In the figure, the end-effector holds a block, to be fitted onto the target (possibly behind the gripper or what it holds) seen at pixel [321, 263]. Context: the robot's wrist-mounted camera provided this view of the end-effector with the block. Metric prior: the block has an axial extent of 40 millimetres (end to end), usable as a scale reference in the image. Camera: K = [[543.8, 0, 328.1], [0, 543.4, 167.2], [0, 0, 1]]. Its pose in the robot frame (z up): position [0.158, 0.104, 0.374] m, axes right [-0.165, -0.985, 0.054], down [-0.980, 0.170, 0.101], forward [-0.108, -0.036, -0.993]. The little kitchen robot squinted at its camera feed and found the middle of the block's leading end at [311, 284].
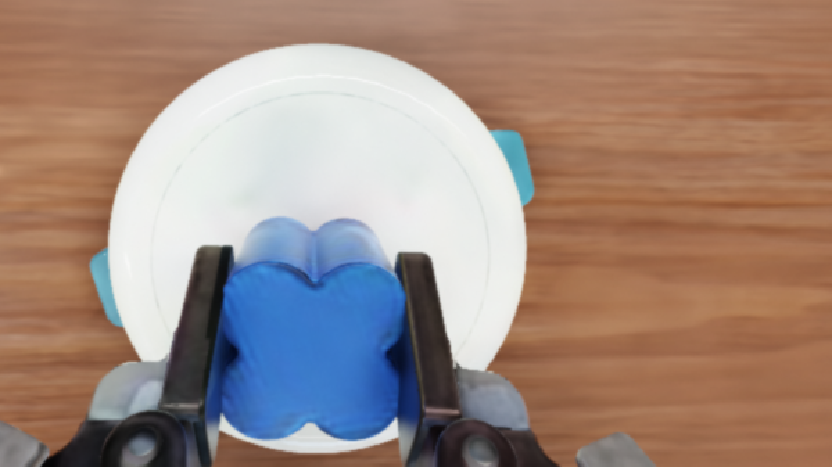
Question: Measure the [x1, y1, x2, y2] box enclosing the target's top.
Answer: [116, 60, 518, 451]

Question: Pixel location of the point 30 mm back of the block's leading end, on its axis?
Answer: [312, 332]

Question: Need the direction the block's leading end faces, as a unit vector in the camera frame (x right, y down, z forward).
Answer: [-0.04, -0.13, 0.99]

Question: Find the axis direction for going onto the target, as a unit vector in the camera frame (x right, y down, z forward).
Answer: [-0.05, -0.10, 0.99]

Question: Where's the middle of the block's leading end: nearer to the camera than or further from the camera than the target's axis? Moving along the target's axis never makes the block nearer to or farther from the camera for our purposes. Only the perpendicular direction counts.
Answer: Further

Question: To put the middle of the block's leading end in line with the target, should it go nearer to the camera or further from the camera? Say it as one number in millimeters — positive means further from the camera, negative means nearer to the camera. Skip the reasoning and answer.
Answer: -4.4

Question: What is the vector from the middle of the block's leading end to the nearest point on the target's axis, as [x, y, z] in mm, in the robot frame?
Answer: [4.2, -3.5, 0.0]

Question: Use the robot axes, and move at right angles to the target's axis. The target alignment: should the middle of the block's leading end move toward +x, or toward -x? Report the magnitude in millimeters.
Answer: +x, 4.2 mm

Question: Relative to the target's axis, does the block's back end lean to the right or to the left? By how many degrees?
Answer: Left, 1°

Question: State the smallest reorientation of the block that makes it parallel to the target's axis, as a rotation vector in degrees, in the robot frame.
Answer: [1, 1, 0]

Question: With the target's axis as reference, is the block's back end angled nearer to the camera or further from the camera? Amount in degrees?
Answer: Further, 1°

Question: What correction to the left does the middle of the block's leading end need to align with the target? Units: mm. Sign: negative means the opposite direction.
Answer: -3.3

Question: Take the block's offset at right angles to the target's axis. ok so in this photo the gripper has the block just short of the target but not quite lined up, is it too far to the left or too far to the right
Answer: too far to the left

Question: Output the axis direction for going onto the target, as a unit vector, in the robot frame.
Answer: [0.00, 0.00, -1.00]
